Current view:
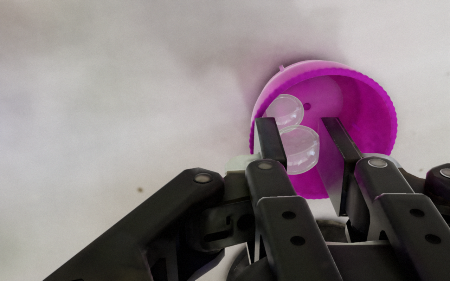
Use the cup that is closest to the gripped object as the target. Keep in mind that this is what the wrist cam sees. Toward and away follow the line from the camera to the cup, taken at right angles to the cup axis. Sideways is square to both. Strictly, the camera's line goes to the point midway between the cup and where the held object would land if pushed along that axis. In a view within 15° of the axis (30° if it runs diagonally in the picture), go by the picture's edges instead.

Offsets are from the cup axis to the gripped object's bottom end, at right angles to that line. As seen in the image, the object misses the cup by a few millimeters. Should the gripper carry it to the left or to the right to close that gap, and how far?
To the right, 12.0 mm

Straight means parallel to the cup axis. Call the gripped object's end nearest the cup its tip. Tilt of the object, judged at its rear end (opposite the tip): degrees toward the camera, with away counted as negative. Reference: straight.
4°
